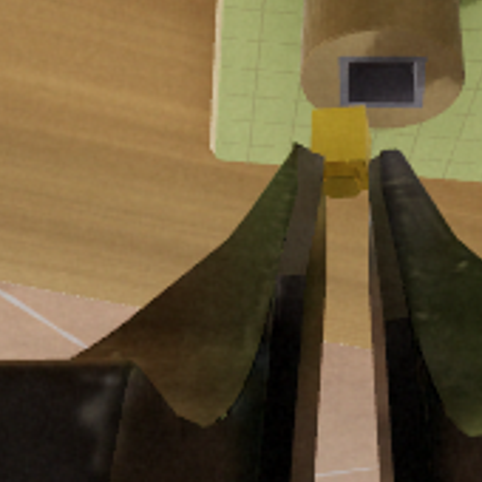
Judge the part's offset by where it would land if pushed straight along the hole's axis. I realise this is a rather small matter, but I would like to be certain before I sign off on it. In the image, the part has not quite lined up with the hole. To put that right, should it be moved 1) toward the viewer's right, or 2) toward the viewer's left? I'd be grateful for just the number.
1
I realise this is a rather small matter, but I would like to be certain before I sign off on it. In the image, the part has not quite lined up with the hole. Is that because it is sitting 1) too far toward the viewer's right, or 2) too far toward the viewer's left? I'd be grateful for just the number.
2
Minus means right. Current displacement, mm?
6 mm
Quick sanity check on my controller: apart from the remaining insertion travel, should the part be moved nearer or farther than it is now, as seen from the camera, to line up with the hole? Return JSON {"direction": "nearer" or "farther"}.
{"direction": "nearer"}
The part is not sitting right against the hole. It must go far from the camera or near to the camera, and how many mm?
Near to the camera, by 2 mm.
